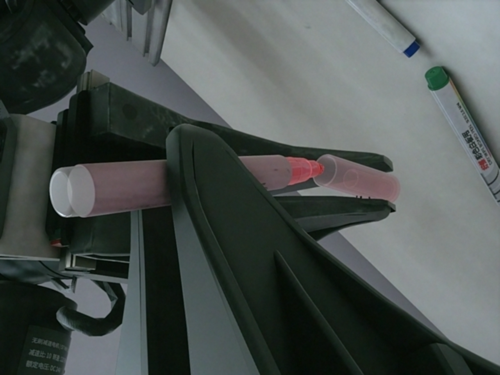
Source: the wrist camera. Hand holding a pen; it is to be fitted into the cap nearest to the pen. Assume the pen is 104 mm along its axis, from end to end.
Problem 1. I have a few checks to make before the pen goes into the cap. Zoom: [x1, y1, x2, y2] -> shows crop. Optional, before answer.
[260, 120, 360, 220]
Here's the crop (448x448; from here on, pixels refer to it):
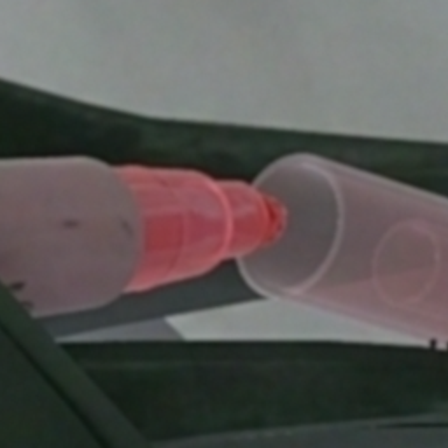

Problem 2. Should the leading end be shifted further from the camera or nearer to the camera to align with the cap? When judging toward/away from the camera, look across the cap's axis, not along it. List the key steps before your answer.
Leading end at (278, 218), cap at (288, 226)
Gap along the axis ≈ 3.8 mm
Pushed straight in, it lands at (308, 227)
Its miss has a component of 18.9 px nearer to the camera
Scale that way ≈ 8.66 px/mm
Offset = 18.9 / 8.66 = 2.2 mm
Answer: Further

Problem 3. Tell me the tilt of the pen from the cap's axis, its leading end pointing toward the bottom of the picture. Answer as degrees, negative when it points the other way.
-12

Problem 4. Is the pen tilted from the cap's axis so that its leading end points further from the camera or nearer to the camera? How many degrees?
Further, 13°

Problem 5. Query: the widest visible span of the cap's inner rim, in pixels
127 px

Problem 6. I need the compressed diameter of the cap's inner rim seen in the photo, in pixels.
92 px

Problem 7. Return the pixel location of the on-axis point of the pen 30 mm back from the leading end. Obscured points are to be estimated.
(54, 240)

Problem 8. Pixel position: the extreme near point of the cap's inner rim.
(334, 240)

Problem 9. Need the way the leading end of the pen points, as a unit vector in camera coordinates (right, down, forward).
[0.65, -0.08, 0.75]

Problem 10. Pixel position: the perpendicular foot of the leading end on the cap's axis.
(259, 216)
